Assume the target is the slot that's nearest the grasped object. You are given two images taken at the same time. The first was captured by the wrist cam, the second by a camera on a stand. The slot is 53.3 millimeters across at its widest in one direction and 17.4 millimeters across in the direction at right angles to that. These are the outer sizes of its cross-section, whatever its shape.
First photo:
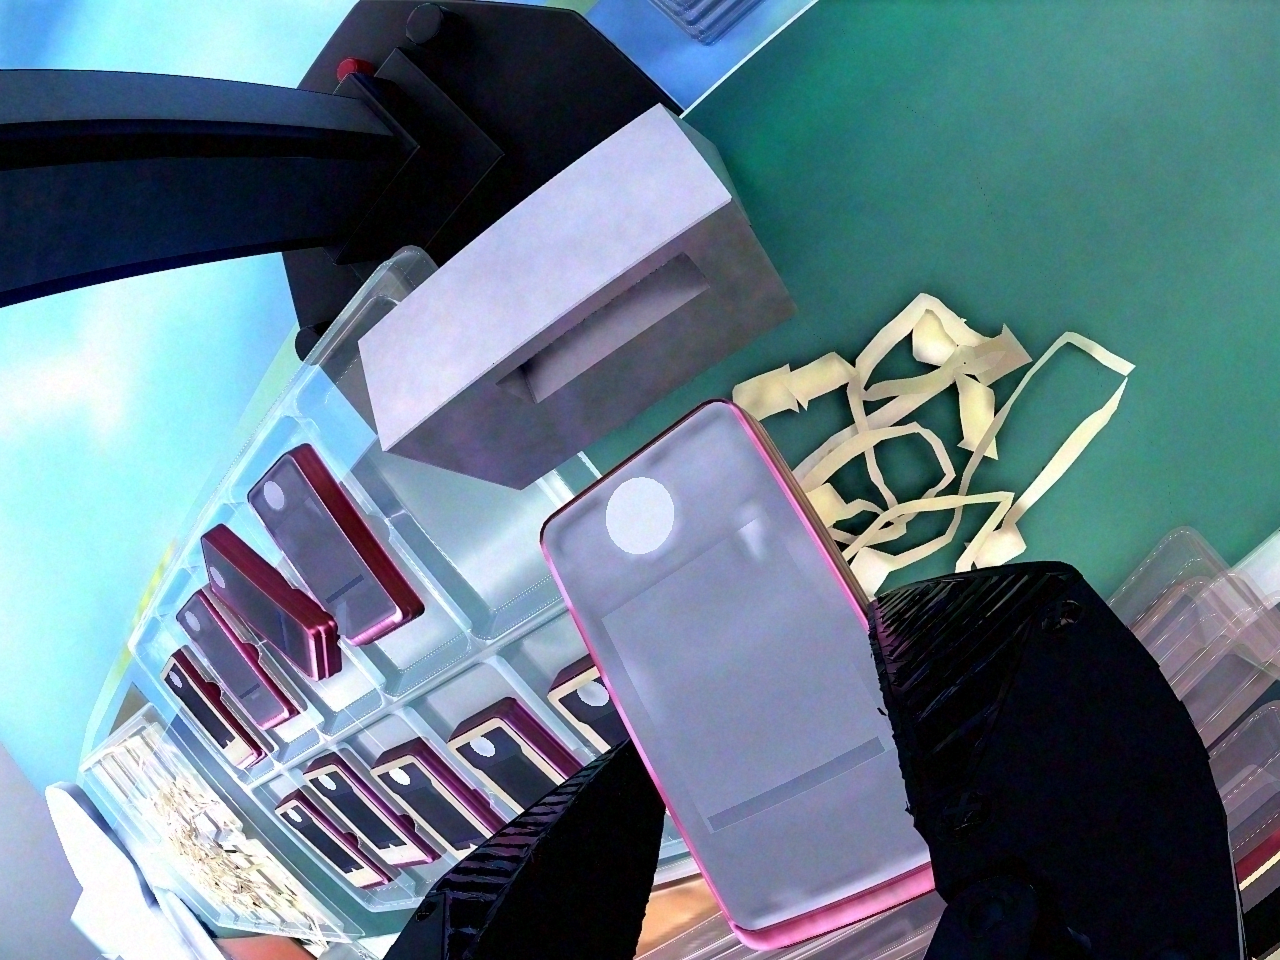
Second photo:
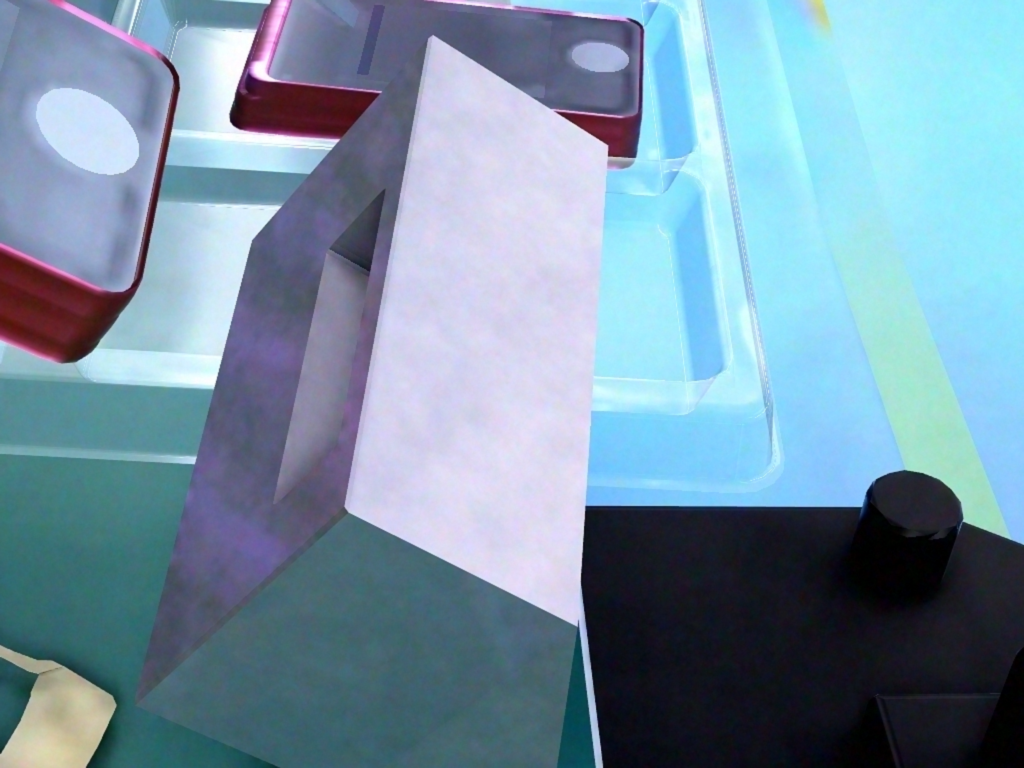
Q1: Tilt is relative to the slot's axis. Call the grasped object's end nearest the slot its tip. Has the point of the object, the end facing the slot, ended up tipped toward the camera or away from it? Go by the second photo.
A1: Away from it
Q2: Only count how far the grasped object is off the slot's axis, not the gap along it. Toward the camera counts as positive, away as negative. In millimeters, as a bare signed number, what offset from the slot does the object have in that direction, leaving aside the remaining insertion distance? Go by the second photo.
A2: -6.0
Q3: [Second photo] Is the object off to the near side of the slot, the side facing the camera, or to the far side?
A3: far
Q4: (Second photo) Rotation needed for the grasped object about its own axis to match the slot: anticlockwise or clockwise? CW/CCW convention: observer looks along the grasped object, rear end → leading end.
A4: clockwise
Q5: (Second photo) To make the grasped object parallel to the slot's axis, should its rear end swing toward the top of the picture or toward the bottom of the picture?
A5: up
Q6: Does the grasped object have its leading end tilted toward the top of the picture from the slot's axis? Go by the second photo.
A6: yes
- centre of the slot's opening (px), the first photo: (602, 333)
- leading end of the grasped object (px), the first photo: (639, 466)
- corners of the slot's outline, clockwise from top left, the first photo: (493, 384), (684, 250), (712, 285), (535, 404)
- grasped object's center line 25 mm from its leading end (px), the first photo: (693, 567)
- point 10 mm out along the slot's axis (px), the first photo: (618, 366)
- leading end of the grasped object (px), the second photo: (138, 214)
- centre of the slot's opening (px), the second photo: (331, 339)
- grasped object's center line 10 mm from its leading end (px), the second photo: (74, 183)
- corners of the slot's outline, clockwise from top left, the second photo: (386, 185), (337, 445), (271, 508), (327, 249)
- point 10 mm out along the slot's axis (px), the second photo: (273, 307)
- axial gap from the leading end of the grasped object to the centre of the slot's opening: 32.2 mm
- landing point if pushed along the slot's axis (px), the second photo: (329, 318)
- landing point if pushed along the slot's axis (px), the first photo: (586, 351)
